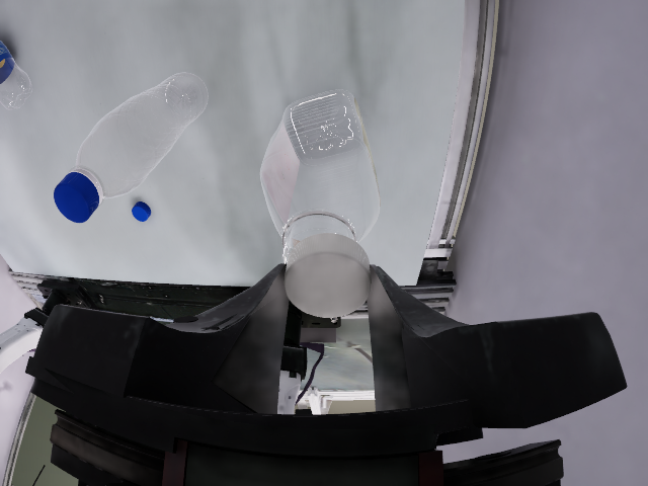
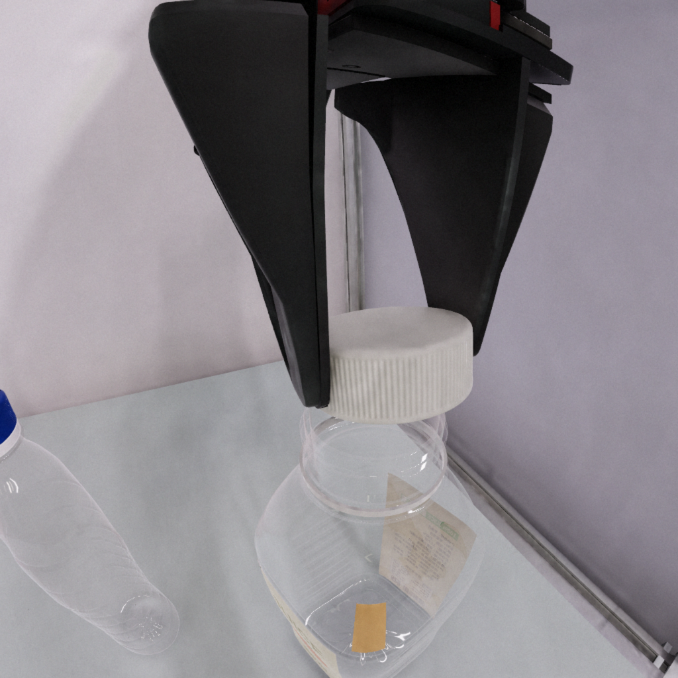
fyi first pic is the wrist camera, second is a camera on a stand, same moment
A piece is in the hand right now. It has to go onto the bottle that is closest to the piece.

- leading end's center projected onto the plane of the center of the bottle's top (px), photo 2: x=389, y=400
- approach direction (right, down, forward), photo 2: [0.04, 0.90, 0.42]
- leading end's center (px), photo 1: x=328, y=268
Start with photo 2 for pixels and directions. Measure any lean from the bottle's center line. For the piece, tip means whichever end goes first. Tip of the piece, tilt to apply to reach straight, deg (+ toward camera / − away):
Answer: -8°
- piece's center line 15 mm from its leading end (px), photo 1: x=327, y=287
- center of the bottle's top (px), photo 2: x=374, y=410
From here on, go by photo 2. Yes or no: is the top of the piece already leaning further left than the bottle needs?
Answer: yes
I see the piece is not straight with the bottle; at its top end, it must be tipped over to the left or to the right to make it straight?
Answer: It must be tipped to the right.
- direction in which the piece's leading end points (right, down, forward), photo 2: [0.11, 0.95, 0.28]
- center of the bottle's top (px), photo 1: x=317, y=262
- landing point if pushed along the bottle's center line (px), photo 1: x=328, y=260
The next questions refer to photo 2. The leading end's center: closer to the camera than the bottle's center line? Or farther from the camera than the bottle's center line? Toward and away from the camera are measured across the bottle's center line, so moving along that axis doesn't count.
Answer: farther
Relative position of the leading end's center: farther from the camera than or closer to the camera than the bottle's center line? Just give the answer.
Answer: farther
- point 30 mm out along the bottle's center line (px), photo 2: x=375, y=300
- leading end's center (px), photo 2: x=390, y=381
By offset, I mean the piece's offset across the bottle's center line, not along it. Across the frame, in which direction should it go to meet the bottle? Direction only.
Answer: left
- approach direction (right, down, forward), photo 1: [0.03, -0.67, 0.74]
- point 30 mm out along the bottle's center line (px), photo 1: x=315, y=308
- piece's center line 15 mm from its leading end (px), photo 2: x=386, y=326
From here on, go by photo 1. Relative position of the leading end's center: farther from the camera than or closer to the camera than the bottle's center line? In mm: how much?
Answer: closer, 2.3 mm
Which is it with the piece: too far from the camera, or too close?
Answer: Too close to the camera, 2.3 mm.
